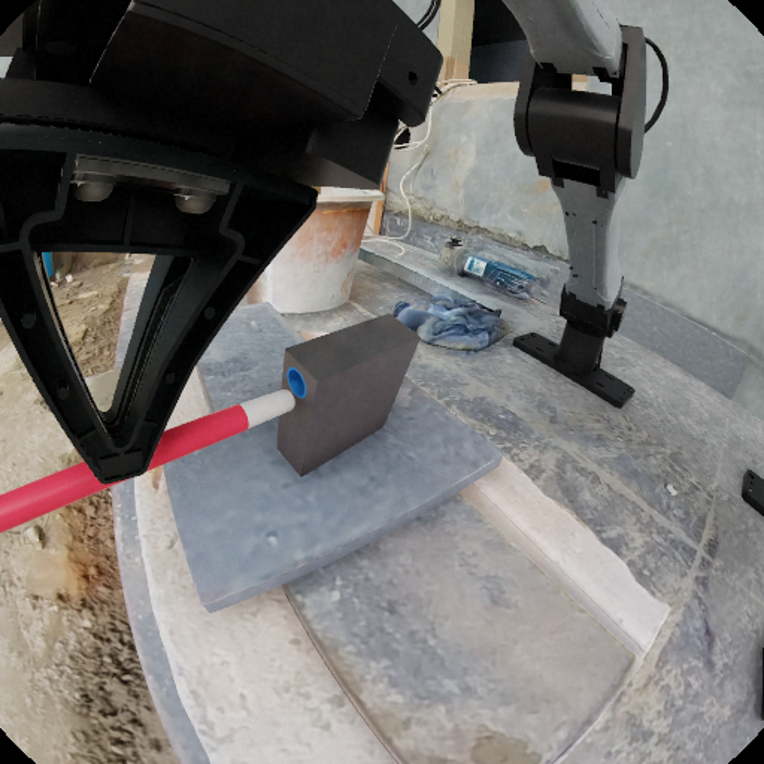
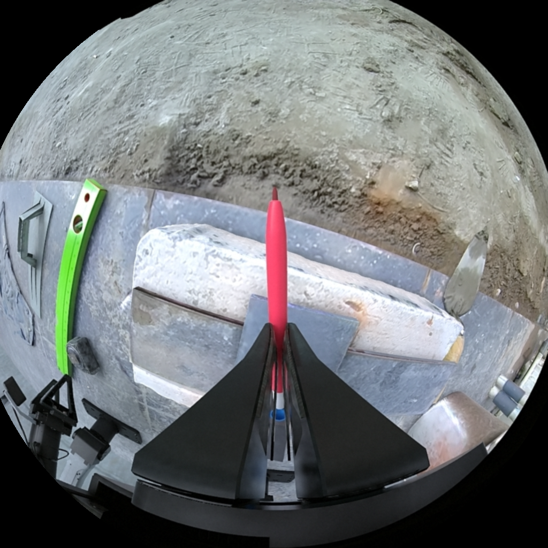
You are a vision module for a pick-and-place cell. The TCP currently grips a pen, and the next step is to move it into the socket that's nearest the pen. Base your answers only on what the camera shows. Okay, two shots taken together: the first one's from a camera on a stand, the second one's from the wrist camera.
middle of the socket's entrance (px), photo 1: (296, 382)
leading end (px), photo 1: (289, 399)
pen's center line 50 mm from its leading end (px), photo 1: (158, 449)
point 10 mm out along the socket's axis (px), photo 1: (272, 393)
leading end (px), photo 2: (279, 405)
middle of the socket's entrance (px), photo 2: (278, 414)
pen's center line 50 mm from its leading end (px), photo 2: (278, 352)
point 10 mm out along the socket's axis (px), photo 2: (279, 405)
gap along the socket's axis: 3 mm
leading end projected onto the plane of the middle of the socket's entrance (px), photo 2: (279, 408)
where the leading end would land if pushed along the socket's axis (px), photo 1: (296, 395)

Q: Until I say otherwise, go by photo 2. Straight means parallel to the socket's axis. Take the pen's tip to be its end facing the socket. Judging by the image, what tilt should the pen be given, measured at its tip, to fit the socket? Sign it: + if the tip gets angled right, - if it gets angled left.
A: -3°

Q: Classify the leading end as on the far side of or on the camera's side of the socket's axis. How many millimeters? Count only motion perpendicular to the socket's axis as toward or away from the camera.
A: far side, 6 mm

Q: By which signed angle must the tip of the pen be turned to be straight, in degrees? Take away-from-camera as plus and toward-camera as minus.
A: -8°

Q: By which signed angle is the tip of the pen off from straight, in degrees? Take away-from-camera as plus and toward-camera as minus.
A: +8°

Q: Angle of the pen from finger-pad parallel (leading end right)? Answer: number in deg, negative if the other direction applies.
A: 0
